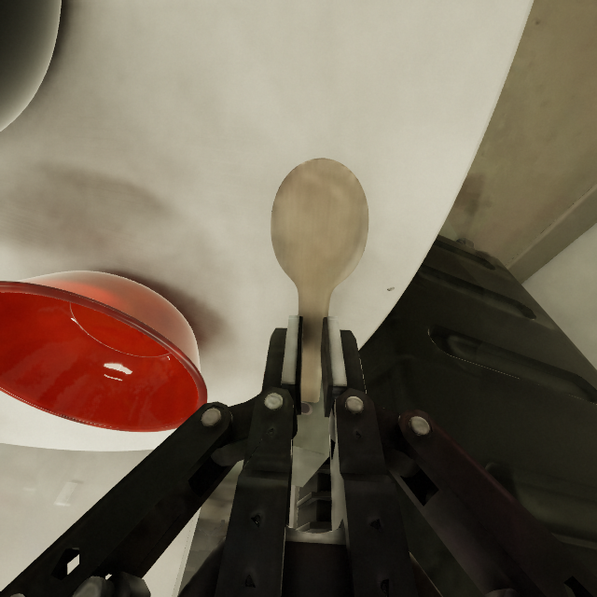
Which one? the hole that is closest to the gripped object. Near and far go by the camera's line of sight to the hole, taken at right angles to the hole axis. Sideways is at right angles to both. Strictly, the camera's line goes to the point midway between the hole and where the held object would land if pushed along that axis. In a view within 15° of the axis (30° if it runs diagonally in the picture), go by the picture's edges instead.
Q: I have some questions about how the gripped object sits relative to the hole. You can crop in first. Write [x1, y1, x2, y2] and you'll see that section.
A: [260, 320, 360, 420]
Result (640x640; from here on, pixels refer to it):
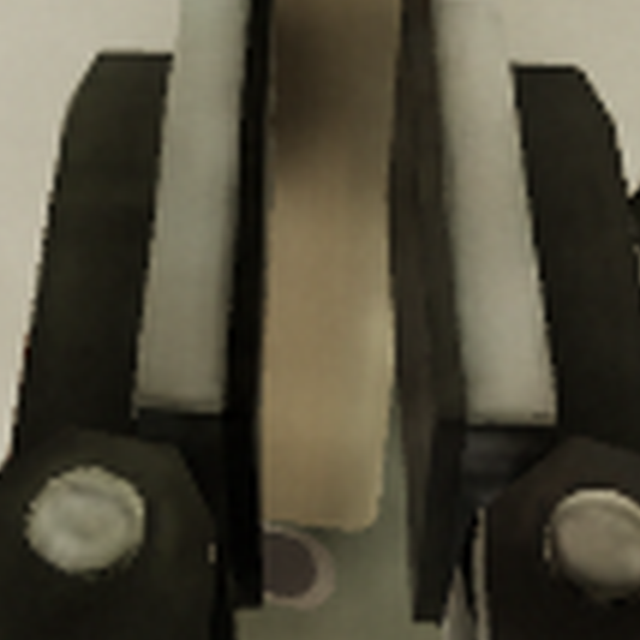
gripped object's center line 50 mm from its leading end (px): [324, 145]
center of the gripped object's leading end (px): [301, 507]
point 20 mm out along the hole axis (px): [295, 437]

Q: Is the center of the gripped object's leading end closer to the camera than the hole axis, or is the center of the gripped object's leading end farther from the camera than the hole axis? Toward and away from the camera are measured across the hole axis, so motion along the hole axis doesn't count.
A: farther
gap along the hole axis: 2.0 mm

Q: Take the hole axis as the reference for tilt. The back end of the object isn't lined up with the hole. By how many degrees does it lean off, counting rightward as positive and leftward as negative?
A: -12.7°

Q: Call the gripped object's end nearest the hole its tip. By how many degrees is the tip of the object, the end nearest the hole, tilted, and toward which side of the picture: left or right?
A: 12.7° to the right
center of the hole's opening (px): [237, 553]
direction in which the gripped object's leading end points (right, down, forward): [-0.01, 0.77, 0.63]
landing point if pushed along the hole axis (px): [295, 518]
